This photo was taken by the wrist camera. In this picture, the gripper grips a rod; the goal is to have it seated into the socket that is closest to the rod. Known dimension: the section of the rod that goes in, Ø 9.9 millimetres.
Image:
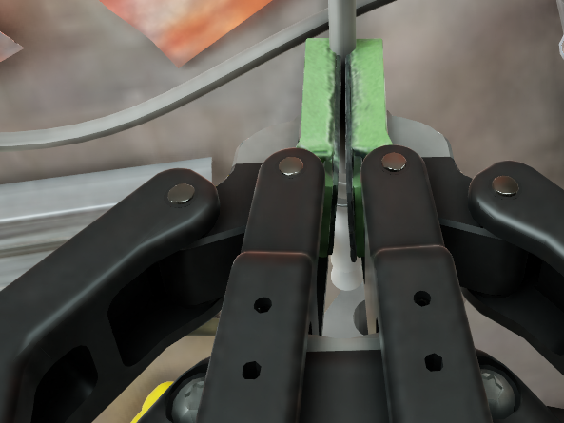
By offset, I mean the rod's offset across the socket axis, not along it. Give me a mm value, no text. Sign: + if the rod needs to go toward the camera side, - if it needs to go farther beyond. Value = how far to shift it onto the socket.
1.7
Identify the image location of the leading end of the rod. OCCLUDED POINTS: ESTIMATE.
(347, 279)
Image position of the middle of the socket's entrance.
(375, 317)
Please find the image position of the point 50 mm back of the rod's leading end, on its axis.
(345, 158)
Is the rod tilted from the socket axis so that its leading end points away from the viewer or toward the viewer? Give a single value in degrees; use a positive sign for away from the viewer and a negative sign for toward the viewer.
0
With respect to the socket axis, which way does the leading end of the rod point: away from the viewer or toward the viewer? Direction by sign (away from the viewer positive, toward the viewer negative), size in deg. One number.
0
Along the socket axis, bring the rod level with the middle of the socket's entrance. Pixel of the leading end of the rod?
(348, 312)
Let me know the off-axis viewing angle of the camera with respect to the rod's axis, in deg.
36°
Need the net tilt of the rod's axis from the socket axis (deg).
0°
